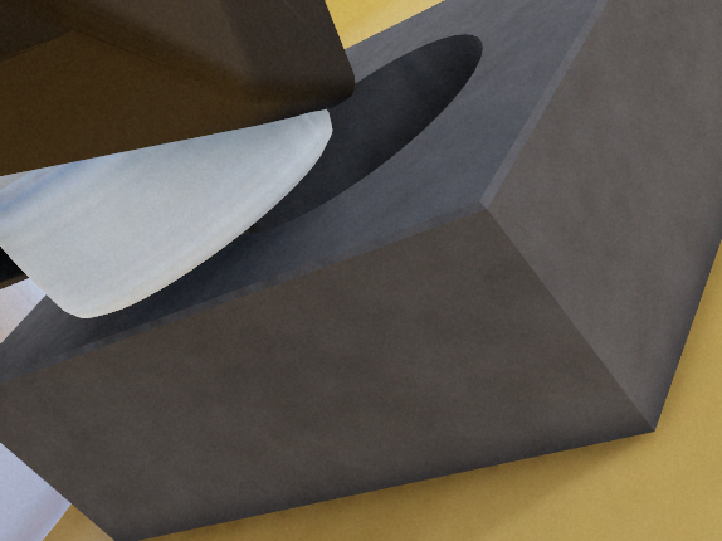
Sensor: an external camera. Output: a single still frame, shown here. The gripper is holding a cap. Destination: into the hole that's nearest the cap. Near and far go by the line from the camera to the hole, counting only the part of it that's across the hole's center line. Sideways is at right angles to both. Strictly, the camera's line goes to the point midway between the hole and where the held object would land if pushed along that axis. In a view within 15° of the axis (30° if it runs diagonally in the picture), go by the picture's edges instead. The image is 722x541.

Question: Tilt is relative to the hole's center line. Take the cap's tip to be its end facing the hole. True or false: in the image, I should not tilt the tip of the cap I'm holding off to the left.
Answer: True

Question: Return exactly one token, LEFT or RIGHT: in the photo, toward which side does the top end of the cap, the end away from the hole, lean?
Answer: RIGHT

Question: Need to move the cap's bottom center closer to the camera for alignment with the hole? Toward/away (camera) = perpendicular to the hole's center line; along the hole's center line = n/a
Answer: no

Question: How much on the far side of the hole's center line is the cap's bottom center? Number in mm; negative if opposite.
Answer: -4.1

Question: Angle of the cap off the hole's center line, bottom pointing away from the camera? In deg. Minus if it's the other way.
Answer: -3

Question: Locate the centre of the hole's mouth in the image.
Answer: (353, 129)

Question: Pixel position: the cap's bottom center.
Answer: (210, 220)

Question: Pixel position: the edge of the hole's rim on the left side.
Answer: (227, 227)

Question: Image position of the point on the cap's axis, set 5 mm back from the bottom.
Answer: (177, 182)

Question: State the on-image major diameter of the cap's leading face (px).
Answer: 324 px

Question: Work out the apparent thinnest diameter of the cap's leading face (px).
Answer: 59 px

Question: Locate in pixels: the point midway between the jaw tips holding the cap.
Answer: (201, 122)

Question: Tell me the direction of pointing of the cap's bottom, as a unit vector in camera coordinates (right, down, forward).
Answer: [0.51, 0.74, 0.44]

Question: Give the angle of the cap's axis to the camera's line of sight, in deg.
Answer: 80°

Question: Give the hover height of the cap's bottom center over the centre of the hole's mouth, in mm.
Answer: 2.7 mm

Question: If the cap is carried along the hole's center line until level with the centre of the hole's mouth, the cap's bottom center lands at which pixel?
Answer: (227, 240)
